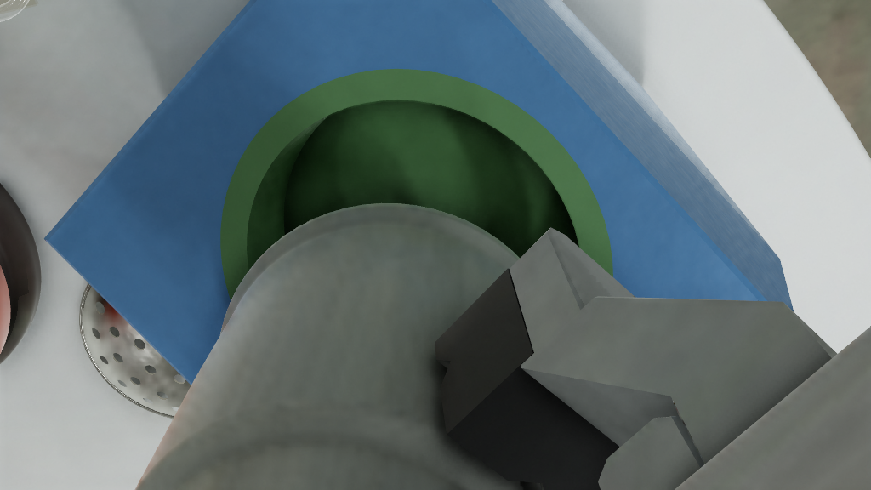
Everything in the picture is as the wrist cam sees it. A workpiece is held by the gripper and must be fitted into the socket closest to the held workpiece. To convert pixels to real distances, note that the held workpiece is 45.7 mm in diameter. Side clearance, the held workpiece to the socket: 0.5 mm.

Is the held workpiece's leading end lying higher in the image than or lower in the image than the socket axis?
Lower
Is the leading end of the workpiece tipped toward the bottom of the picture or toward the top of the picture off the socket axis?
Down
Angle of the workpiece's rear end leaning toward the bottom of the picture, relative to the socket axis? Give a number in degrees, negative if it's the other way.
-3
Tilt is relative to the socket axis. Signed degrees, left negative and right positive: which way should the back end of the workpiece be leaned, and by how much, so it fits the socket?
-10°
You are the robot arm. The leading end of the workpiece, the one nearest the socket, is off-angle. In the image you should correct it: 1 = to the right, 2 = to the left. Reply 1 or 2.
1
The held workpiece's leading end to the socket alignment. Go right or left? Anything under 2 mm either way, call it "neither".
neither
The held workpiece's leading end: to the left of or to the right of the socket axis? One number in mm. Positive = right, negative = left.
-0.4
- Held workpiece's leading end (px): [392, 368]
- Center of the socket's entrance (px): [408, 271]
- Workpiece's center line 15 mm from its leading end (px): [380, 421]
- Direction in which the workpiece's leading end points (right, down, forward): [0.06, -0.29, 0.95]
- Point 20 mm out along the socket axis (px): [363, 333]
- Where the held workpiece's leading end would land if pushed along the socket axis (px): [406, 346]
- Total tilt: 11 degrees
